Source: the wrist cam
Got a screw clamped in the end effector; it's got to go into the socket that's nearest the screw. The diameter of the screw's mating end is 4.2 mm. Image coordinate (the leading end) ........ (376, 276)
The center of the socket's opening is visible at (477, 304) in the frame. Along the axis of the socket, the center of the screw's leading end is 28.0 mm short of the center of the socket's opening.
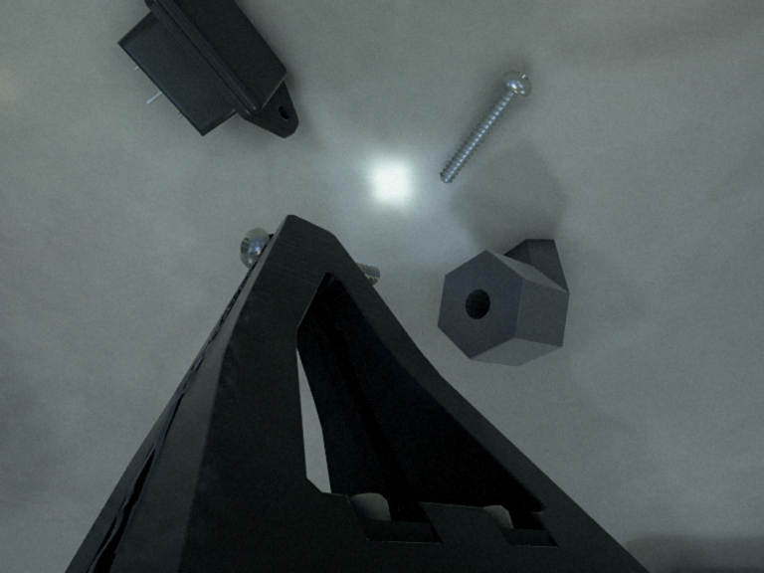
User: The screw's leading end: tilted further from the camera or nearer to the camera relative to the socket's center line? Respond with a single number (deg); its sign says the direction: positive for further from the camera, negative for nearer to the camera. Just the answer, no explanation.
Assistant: 0
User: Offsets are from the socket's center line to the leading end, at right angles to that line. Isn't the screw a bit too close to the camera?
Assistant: No
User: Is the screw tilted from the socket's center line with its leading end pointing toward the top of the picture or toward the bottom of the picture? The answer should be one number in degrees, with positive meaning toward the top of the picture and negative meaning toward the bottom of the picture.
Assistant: 1
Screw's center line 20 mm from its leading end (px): (305, 260)
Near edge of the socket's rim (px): (489, 307)
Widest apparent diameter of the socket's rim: 30 px
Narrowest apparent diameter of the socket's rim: 24 px
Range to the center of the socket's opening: 14.2 cm
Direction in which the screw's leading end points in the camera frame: [0.71, 0.15, 0.68]
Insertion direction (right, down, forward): [0.71, 0.17, 0.68]
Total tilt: 1°
